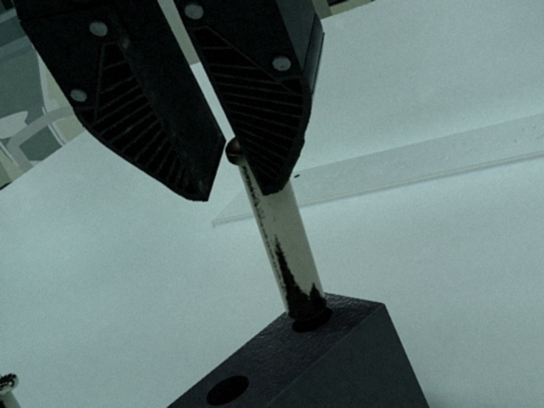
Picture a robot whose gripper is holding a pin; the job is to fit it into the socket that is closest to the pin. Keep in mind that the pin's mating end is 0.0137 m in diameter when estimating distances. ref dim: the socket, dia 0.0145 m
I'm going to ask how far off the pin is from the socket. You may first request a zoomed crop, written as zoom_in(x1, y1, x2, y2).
zoom_in(160, 160, 350, 350)
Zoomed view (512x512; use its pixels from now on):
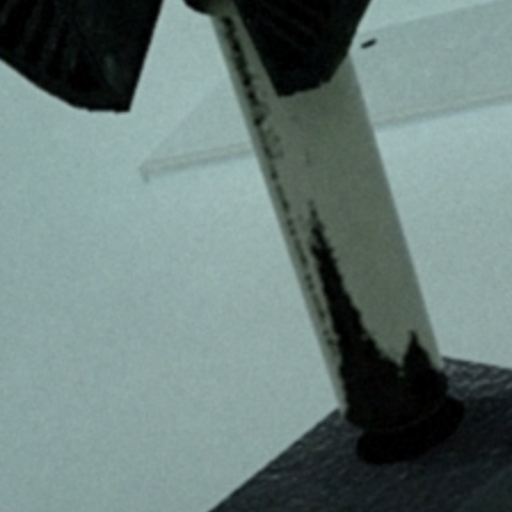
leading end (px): (395, 399)
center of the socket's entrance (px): (410, 429)
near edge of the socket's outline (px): (421, 454)
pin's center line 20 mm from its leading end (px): (354, 268)
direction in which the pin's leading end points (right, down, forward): [0.26, 0.83, 0.49]
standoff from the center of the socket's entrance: 4.6 mm
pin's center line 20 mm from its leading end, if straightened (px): (331, 261)
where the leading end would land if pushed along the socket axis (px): (409, 430)
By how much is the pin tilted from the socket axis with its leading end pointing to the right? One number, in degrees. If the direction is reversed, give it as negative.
-6.1
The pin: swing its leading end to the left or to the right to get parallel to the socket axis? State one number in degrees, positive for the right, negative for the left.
6.1
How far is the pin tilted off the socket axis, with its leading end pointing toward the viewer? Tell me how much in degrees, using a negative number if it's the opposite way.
-11.2
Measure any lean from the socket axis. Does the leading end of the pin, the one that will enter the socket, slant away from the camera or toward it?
away
